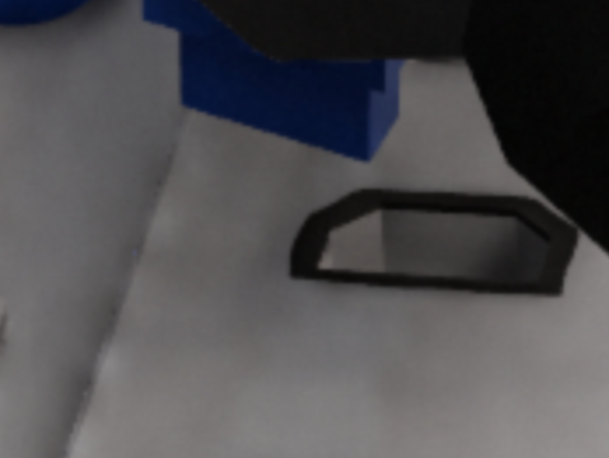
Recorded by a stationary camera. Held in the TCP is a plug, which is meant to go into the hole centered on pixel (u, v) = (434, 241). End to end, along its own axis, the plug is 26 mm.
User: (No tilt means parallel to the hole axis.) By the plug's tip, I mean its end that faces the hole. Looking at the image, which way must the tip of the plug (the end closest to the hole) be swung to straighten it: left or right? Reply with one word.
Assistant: right
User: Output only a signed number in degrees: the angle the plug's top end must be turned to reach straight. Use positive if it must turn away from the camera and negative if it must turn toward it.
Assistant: 8
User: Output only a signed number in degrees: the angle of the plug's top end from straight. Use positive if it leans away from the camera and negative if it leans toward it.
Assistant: -8
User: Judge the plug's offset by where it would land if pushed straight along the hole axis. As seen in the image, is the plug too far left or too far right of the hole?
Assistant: Too far left
